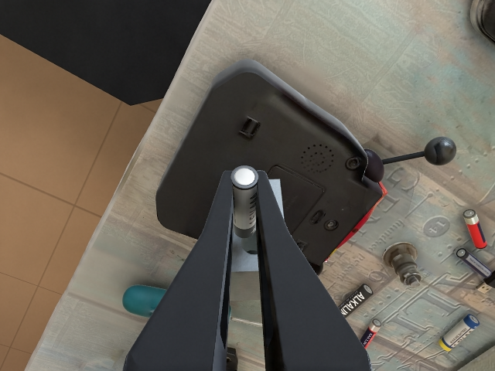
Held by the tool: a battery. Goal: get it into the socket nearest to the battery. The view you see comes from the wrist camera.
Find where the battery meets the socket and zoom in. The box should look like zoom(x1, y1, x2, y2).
zoom(200, 160, 310, 270)
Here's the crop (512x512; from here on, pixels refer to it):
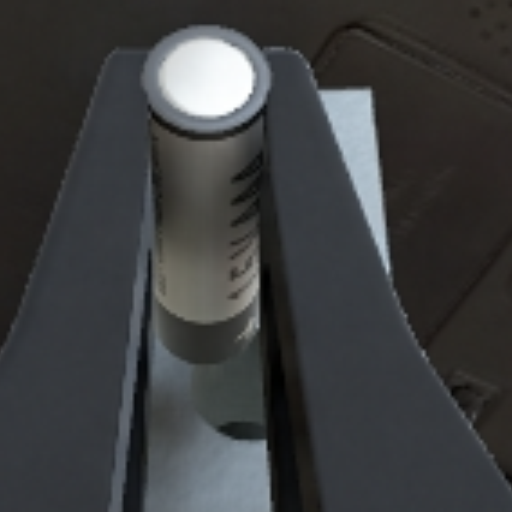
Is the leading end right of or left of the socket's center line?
Left
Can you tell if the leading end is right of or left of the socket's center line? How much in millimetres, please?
Left, 4.9 mm
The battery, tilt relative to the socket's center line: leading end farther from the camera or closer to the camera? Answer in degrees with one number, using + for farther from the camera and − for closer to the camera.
-1
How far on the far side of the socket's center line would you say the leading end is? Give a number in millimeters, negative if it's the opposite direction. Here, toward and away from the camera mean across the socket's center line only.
1.6
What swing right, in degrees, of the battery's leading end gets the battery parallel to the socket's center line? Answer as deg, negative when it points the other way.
-1
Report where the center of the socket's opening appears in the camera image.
[250, 383]
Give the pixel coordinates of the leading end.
[205, 325]
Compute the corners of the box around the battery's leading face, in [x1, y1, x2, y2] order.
[154, 280, 255, 372]
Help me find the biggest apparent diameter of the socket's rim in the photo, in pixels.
121 px
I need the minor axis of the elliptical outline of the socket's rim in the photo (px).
112 px
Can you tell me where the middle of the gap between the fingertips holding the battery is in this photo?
[205, 87]
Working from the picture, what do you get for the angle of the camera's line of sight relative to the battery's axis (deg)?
26°
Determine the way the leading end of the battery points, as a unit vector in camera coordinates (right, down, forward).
[-0.01, 0.54, 0.84]
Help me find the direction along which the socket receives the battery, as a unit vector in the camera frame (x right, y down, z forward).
[-0.02, 0.53, 0.85]
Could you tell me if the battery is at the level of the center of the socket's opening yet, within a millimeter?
No
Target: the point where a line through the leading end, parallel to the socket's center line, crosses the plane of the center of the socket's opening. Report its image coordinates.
[204, 366]
